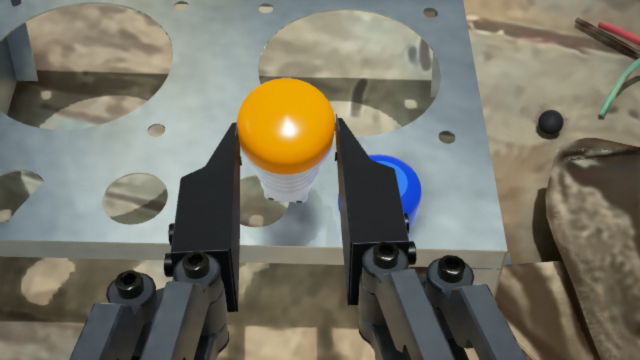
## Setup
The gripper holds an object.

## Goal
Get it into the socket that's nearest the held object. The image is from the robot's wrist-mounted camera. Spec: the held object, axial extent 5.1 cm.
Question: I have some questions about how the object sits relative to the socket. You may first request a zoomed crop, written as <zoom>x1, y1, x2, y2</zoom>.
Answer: <zoom>150, 80, 410, 340</zoom>
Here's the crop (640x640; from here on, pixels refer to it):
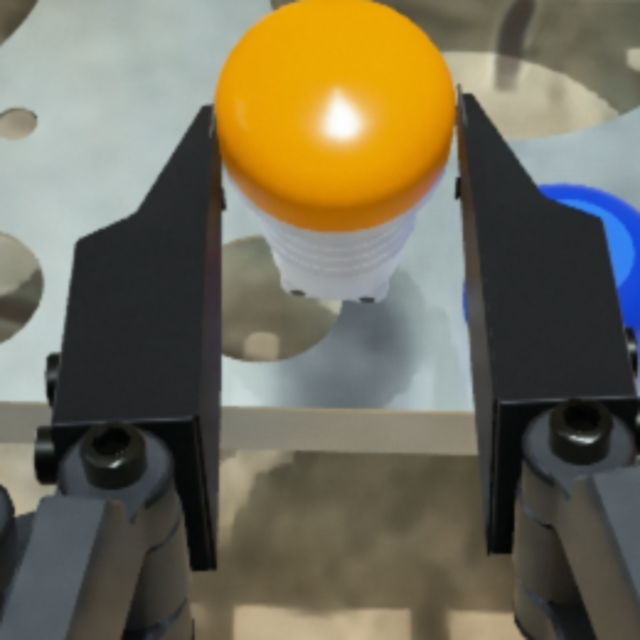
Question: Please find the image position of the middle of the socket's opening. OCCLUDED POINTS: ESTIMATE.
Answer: [263, 297]
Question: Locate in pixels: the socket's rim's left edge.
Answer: [183, 300]
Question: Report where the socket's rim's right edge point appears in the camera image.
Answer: [342, 293]
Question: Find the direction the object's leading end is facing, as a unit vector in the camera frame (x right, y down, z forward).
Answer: [-0.04, 0.40, 0.91]
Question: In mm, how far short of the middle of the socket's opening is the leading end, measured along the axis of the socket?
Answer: 3.1 mm
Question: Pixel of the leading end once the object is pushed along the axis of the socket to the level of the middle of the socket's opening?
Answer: [337, 278]
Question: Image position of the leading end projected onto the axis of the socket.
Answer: [262, 283]
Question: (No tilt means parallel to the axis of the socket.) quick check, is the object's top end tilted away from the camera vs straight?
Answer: no
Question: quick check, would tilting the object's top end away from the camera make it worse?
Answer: no
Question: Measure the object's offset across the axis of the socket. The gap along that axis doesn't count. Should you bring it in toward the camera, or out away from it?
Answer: In toward the camera
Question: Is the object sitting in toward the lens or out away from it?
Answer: out
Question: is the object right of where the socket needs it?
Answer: yes
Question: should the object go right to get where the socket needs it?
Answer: no
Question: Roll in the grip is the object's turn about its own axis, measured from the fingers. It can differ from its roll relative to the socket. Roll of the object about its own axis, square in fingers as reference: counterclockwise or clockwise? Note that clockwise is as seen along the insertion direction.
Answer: clockwise
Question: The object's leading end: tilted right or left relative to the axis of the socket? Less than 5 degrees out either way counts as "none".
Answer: none
